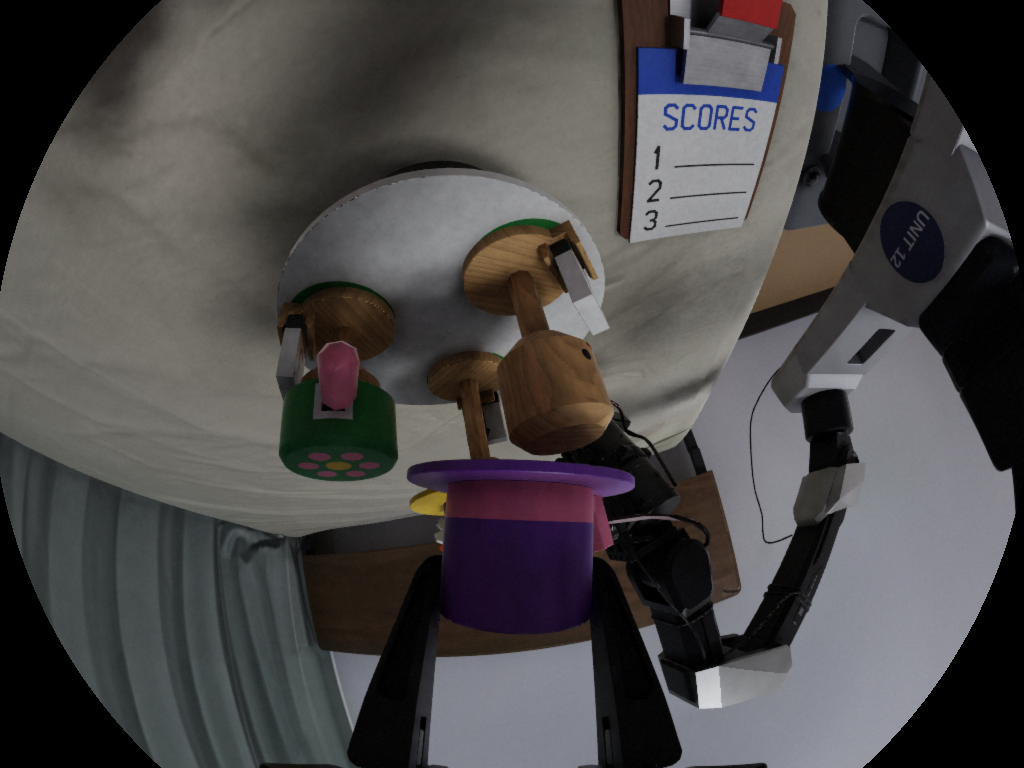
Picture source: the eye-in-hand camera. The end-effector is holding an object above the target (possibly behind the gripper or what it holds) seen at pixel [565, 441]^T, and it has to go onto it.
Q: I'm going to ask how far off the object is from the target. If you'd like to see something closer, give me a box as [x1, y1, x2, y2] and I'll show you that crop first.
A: [340, 320, 670, 650]
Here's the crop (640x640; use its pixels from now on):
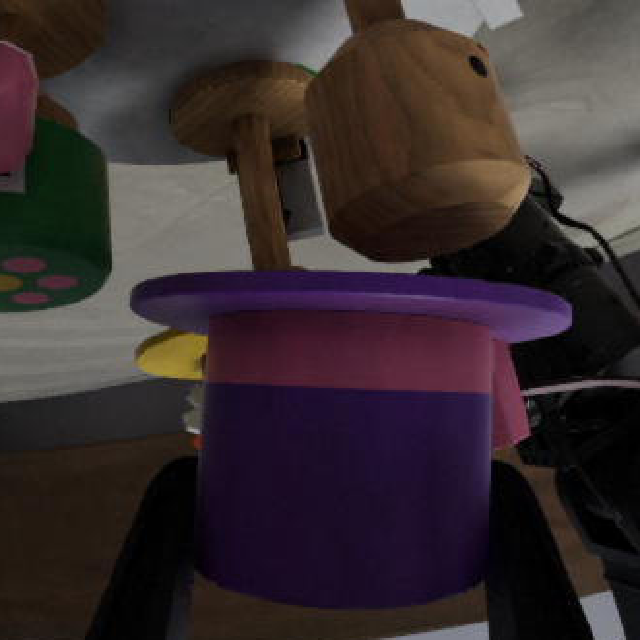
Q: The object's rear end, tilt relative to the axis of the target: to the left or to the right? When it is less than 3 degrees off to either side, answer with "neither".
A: Left
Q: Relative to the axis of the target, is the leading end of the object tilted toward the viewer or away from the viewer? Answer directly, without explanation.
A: Toward
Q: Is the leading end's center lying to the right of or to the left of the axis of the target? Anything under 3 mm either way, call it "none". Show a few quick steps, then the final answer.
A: Leading end at [350, 313], target at [438, 234]
Gap along the axis ≈ 10.3 mm
Pushed straight on, it lands at [339, 259]
Its miss has a component of 102.1 px to the left
Scale that way ≈ 5.59 px/mm
Offset = 102.1 / 5.59 = 18.3 mm
Answer: Left
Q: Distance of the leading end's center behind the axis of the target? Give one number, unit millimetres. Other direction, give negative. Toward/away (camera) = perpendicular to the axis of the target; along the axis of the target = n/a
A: 0.7
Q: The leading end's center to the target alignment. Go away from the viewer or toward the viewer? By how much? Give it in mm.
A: Toward, 0.7 mm
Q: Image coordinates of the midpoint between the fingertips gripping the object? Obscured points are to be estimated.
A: [341, 476]
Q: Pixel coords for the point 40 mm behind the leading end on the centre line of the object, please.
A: [340, 539]
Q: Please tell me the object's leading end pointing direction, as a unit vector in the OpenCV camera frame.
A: [0.04, -0.91, 0.40]
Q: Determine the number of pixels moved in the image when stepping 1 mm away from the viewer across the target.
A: 1.7
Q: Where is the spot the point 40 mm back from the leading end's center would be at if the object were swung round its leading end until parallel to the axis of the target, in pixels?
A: [398, 537]
